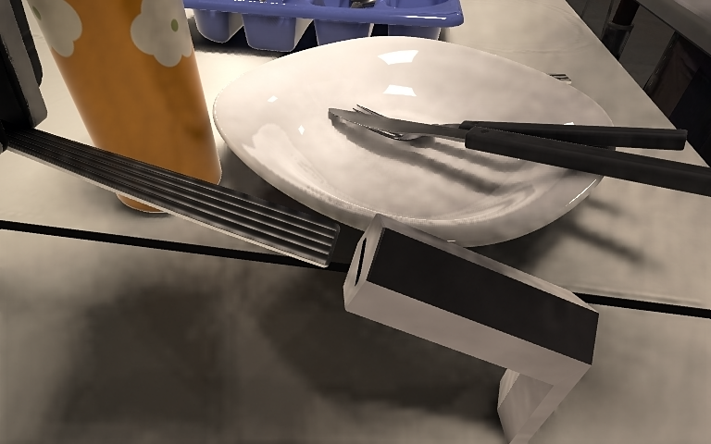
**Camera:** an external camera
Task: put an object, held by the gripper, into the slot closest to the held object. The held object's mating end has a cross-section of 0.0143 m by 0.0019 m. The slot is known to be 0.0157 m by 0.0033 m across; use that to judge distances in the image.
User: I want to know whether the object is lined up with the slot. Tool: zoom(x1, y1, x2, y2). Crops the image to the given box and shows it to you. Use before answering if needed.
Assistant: zoom(160, 150, 430, 420)
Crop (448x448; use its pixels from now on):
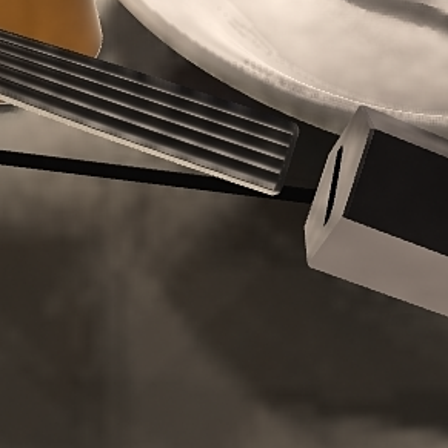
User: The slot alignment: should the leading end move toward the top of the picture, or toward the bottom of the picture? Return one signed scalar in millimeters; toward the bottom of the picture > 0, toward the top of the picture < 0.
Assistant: +0.9
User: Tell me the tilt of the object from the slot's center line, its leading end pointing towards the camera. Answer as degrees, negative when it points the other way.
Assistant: +6
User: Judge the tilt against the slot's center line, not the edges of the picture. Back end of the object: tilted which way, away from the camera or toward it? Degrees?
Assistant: Away from the camera, 6°
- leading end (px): (291, 159)
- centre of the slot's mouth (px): (334, 181)
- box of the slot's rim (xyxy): [324, 145, 342, 226]
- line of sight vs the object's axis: 88°
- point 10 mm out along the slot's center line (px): (273, 158)
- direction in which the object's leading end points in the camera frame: [0.95, 0.32, 0.06]
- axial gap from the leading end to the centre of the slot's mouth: 7.7 mm
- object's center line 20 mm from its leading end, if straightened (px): (163, 109)
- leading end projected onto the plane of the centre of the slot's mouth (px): (338, 177)
